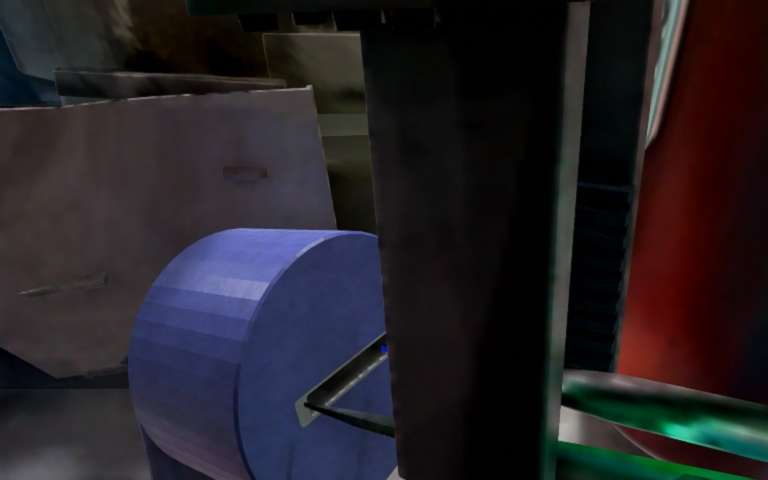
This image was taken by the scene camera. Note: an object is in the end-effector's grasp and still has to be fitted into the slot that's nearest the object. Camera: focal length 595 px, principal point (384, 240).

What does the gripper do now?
Shift the object 1.0 mm up in the image and 4.6 mm farther from the camera. Then guide it straight in.
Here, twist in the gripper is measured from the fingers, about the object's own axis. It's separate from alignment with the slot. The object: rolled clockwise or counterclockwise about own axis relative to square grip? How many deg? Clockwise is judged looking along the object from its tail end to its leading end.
1° clockwise
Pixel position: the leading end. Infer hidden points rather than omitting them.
(342, 373)
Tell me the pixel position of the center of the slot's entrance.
(352, 371)
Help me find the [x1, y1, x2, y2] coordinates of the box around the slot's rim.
[305, 331, 392, 418]
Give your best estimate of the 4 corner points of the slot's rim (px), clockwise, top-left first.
(305, 396), (387, 331), (392, 350), (312, 418)
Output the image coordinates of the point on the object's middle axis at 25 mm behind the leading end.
(437, 395)
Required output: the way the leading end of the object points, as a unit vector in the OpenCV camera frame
[-0.78, -0.03, 0.63]
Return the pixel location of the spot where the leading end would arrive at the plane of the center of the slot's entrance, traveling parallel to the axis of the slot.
(338, 372)
